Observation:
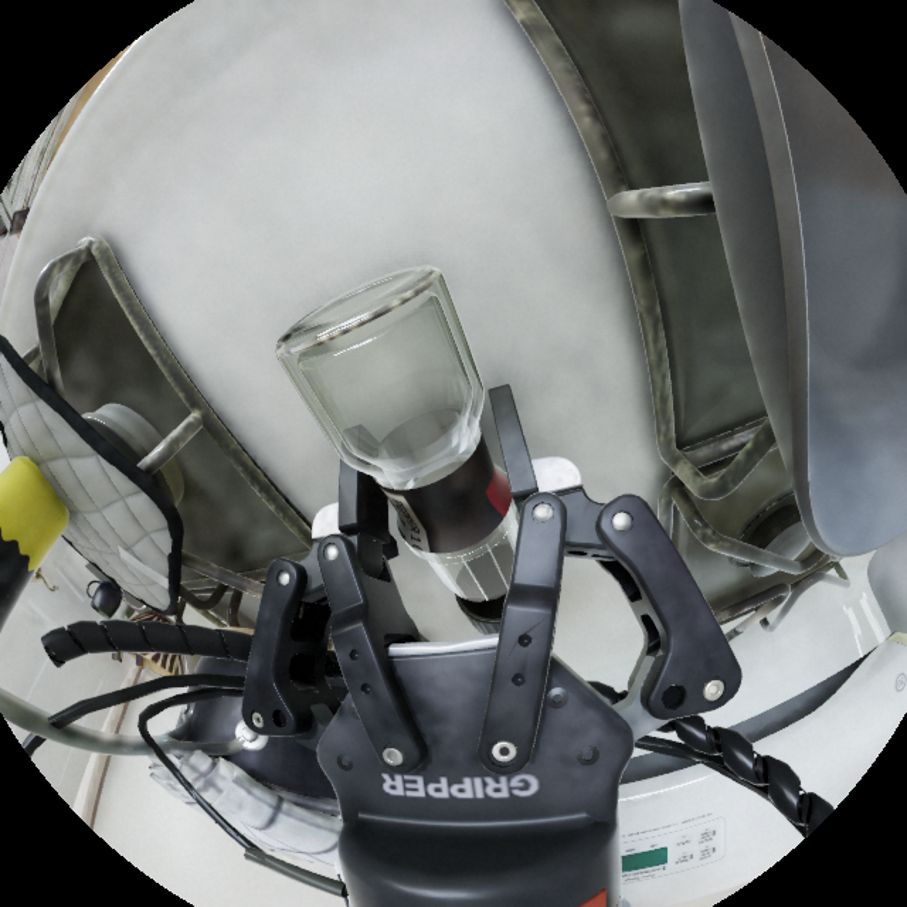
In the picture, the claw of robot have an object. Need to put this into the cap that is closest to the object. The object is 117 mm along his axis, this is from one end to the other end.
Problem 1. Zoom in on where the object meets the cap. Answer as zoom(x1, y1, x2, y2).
zoom(260, 270, 750, 760)
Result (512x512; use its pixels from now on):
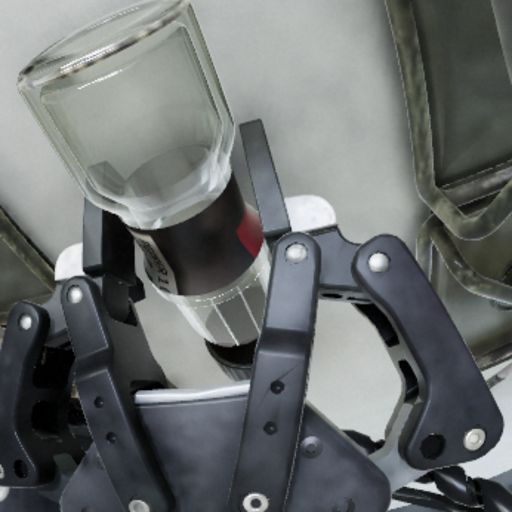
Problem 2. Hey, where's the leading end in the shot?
(235, 307)
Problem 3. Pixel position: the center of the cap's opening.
(250, 324)
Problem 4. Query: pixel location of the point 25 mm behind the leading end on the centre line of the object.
(216, 272)
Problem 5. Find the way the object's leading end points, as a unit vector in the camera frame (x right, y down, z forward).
[0.33, 0.73, 0.60]
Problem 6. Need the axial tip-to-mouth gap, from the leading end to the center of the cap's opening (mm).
13
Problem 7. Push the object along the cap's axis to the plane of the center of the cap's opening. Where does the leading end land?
(243, 323)
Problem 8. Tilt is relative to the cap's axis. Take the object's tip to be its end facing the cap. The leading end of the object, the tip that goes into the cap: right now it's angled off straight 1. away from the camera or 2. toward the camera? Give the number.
1
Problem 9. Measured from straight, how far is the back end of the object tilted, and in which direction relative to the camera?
3°, toward the camera
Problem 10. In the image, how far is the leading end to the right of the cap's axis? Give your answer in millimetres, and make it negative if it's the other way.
-2
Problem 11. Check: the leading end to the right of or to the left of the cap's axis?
Left
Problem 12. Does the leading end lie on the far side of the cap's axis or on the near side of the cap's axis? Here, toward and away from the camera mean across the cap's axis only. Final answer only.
Far side
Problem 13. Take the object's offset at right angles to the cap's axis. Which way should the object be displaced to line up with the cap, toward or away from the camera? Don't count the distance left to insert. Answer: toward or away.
toward
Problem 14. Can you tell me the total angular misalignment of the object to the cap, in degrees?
3
